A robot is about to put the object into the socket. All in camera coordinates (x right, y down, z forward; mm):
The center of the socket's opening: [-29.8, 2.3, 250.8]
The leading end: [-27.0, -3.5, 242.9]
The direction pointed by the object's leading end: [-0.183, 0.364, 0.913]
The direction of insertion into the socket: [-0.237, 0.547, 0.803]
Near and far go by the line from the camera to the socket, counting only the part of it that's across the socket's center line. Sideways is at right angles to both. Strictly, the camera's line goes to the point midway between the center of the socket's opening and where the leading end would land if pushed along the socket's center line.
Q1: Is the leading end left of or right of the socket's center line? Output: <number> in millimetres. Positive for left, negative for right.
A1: -0.3

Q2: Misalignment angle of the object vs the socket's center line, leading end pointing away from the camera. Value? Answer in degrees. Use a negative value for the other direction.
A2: +13

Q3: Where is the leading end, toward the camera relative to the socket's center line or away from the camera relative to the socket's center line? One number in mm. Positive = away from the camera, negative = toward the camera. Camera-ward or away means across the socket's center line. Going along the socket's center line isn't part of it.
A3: +0.4

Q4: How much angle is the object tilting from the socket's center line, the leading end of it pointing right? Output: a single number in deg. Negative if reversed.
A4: +1
